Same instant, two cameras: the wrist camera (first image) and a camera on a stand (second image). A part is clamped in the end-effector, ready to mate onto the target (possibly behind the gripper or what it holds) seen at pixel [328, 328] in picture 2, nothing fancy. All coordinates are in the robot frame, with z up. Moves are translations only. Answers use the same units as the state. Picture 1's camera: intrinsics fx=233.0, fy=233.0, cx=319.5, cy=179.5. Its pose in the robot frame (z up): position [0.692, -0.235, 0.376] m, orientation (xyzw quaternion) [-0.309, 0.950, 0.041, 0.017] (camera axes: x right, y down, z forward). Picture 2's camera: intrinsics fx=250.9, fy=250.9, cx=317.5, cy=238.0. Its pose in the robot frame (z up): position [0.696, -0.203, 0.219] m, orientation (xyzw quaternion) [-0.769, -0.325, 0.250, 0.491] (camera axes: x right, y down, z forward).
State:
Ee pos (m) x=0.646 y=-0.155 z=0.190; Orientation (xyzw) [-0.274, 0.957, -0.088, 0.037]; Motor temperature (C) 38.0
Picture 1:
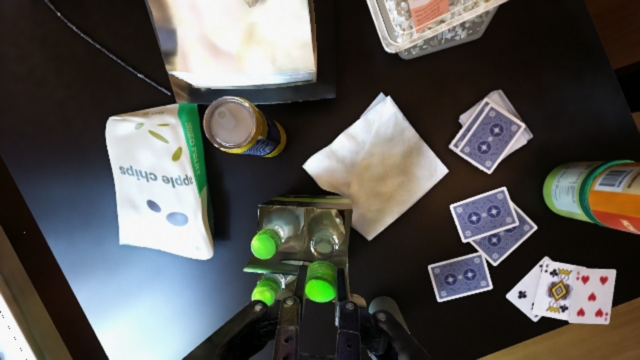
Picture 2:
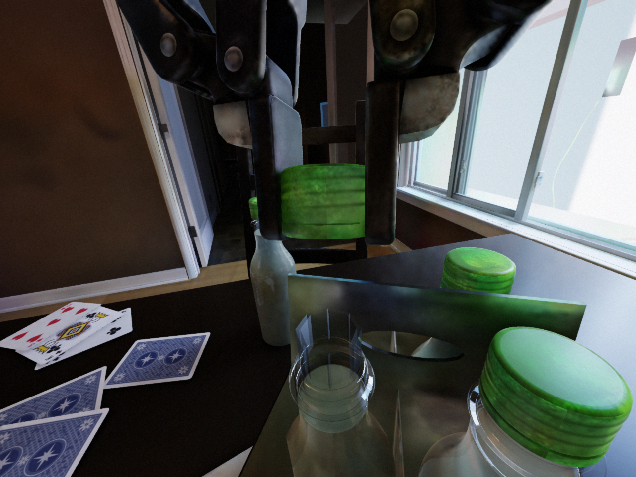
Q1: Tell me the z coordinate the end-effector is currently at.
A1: 0.190
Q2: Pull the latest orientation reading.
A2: [-0.274, 0.957, -0.088, 0.037]
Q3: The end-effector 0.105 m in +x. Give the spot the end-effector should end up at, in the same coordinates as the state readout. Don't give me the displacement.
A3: x=0.751 y=-0.155 z=0.190
